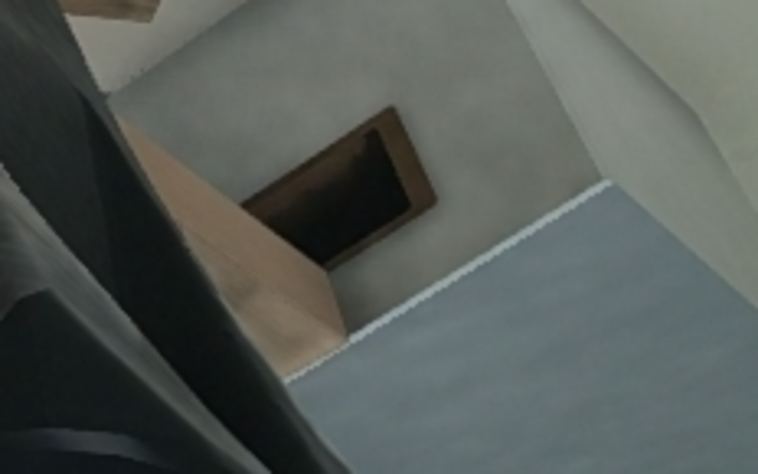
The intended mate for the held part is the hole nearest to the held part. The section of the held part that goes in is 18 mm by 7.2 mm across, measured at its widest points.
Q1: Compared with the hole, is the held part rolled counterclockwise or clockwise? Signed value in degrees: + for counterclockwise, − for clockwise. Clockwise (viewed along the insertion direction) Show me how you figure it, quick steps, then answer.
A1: Across its leading end, its midline runs from (161, 406) to (339, 306)
Matched to the hole, that would run from (163, 411) to (337, 301)
So it's rolled about 3° clockwise
=> -3
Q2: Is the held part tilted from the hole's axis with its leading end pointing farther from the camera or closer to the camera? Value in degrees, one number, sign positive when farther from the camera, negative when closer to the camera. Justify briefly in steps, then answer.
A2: If it were straight, the held part would be seen about 41° from end-on
It's seen about 41° from end-on
Its rear end leans 41 - 41 = 0°
=> 0
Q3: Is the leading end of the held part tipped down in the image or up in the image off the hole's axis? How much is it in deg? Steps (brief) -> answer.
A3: Leading end at (248, 357)
10 mm back along its center line: (176, 308)
If it were straight, that would be at (177, 309)
The difference has a component of 0.1 px up in the image
At about 12.67 px/mm, that's 0.1 / 12.67 = 0.0 mm
Its rear end leans asin(0.0 / 10) = 0° that way
=> 0°
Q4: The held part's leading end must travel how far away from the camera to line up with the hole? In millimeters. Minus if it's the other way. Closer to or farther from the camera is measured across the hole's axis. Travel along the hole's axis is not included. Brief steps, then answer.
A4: Leading end at (248, 357), hole at (297, 228)
Gap along the axis ≈ 0.7 mm
Pushed straight in, it lands at (253, 360)
Its miss has a component of 38.6 px closer to the camera
Scale that way ≈ 9.53 px/mm
Offset = 38.6 / 9.53 = 4.1 mm
=> 4.1
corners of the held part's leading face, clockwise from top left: (152, 369), (327, 269), (351, 344), (171, 444)
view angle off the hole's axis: 42°
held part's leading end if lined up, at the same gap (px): (292, 225)
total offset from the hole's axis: 11.7 mm
